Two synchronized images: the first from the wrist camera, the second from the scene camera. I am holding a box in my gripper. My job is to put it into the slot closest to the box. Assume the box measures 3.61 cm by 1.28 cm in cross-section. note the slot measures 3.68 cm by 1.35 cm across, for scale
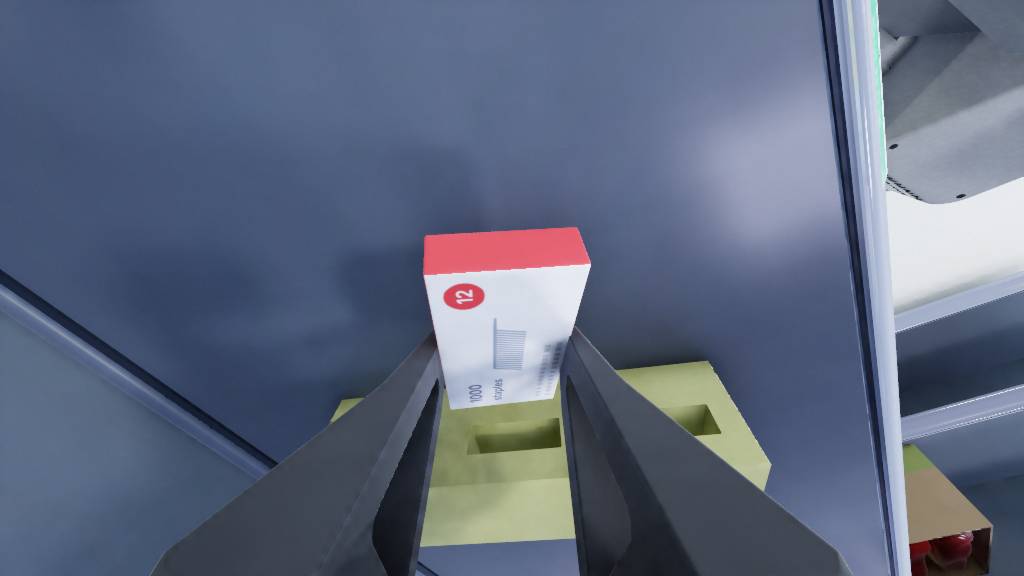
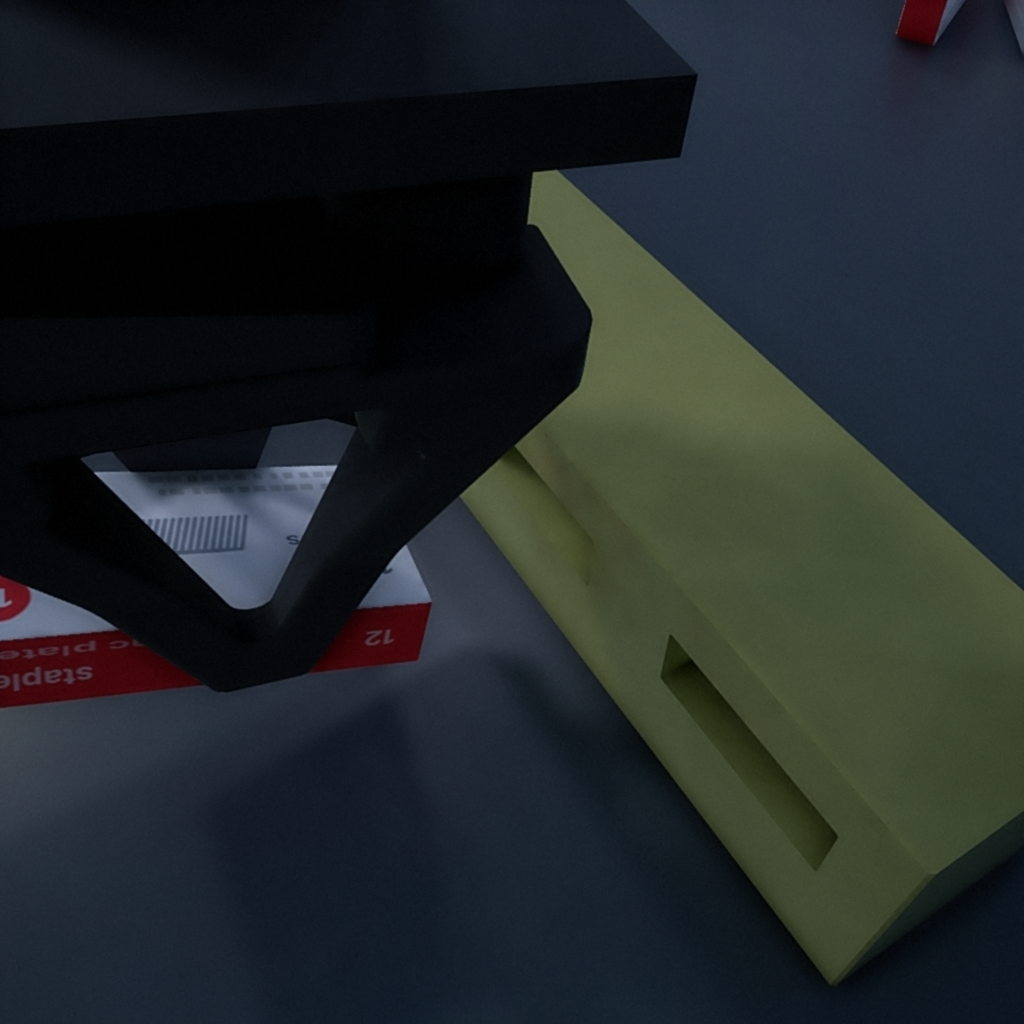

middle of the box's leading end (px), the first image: (500, 387)
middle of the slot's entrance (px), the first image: (513, 435)
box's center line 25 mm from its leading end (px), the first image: (502, 350)
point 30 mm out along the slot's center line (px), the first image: (499, 381)
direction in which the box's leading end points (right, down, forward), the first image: [-0.04, 0.66, 0.75]
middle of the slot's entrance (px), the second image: (531, 492)
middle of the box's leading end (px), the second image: (393, 557)
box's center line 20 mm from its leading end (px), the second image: (272, 565)
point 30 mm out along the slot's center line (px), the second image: (378, 565)
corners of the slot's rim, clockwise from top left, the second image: (477, 400), (593, 540), (588, 588), (479, 451)
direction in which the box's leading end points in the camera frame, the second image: [0.91, -0.05, 0.42]
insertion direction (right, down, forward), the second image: [0.85, -0.41, 0.33]
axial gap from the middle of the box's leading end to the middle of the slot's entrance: 27.2 mm
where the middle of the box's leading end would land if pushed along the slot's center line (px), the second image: (531, 491)
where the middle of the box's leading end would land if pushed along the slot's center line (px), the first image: (513, 436)
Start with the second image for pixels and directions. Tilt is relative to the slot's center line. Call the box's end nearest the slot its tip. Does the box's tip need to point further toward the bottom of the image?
No
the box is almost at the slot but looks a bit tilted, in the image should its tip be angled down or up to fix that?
its tip should be angled up.
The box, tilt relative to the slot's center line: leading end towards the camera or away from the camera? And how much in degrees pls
7.6 degrees away
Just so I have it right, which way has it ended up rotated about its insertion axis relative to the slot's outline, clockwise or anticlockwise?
Anticlockwise
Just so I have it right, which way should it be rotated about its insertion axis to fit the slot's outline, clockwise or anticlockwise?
Clockwise
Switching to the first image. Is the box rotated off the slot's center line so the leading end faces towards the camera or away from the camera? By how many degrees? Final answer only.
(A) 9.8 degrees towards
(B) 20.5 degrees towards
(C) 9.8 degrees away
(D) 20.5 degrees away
D
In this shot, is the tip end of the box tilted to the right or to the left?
It's tilted to the left.
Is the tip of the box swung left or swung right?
It's swung left.
